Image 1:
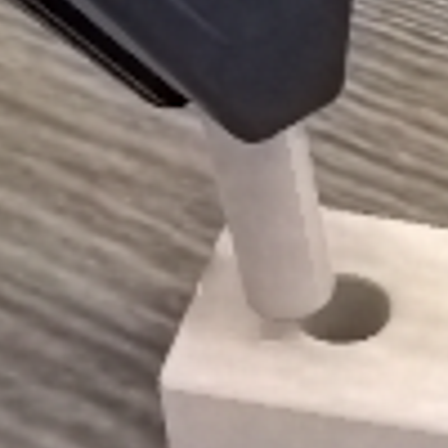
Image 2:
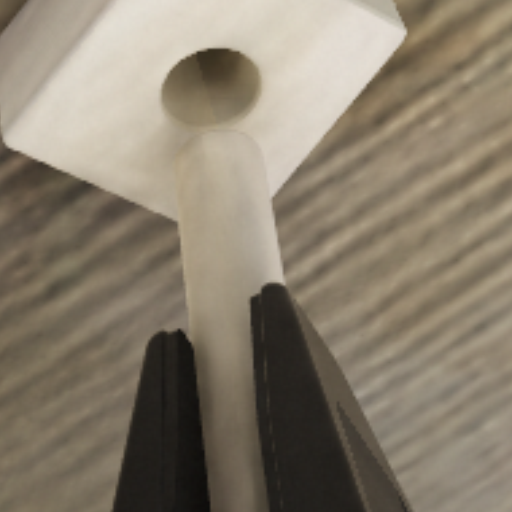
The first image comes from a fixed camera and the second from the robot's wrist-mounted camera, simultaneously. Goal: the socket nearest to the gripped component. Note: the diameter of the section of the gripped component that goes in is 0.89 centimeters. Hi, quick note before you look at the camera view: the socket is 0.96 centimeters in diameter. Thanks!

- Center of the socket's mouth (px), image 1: [341, 305]
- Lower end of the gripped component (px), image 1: [290, 293]
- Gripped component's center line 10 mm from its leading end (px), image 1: [272, 212]
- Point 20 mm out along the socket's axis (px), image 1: [336, 143]
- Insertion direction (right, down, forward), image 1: [-0.03, 0.60, 0.80]
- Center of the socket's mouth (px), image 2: [211, 92]
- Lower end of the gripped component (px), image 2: [217, 159]
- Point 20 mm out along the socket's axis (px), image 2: [255, 236]
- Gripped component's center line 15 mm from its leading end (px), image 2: [236, 283]
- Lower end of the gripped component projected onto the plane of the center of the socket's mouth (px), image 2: [210, 135]
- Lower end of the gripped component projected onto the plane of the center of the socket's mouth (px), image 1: [292, 319]
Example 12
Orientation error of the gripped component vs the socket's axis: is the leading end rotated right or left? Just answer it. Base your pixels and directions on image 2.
Right
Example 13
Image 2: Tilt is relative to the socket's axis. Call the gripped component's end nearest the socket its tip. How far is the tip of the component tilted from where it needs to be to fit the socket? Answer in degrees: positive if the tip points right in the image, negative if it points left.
+6°
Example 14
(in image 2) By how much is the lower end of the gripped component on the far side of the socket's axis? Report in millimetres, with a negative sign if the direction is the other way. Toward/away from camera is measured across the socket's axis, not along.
5.1
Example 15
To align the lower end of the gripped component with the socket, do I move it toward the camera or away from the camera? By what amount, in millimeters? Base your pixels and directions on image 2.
Toward, 5.1 mm
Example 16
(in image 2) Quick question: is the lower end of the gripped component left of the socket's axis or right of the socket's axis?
Left
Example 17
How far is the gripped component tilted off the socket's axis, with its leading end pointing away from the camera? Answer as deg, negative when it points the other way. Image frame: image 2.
-5
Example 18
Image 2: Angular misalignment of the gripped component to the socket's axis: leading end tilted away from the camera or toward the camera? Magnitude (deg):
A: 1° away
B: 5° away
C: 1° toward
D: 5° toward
D
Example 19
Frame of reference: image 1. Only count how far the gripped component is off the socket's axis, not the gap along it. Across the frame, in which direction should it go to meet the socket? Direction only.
right
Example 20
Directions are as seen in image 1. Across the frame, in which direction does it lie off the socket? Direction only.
left
